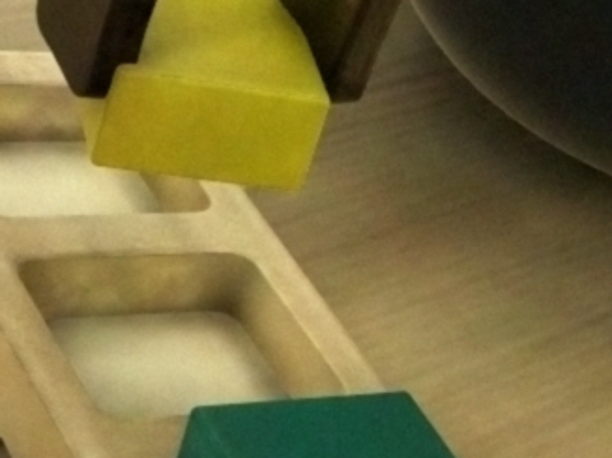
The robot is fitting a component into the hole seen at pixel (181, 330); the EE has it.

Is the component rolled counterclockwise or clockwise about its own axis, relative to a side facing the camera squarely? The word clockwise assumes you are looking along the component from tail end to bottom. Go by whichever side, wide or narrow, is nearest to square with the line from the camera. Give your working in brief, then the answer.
Across its bottom, its midline runs from (76, 108) to (281, 137)
Square to the camera, that would run from (77, 92) to (282, 153)
So it's rolled about 17° counterclockwise
Final answer: counterclockwise
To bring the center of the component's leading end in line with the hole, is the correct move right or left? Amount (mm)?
8.5 mm right
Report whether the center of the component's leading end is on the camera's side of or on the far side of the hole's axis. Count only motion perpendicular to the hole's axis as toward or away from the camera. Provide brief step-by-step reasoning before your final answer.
Bottom at (180, 123), hole at (181, 330)
Gap along the axis ≈ 23.6 mm
Pushed straight in, it lands at (144, 252)
Its miss has a component of 65.9 px away from the camera
Scale that way ≈ 3.55 px/mm
Offset = 65.9 / 3.55 = 18.6 mm
Final answer: far side
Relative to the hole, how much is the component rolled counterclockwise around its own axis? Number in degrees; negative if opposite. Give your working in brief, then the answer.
Across its bottom, its midline runs from (76, 108) to (281, 137)
Matched to the hole, that would run from (82, 122) to (274, 124)
So it's rolled about 13° clockwise
Final answer: -13
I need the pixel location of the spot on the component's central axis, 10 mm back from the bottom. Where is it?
(197, 67)
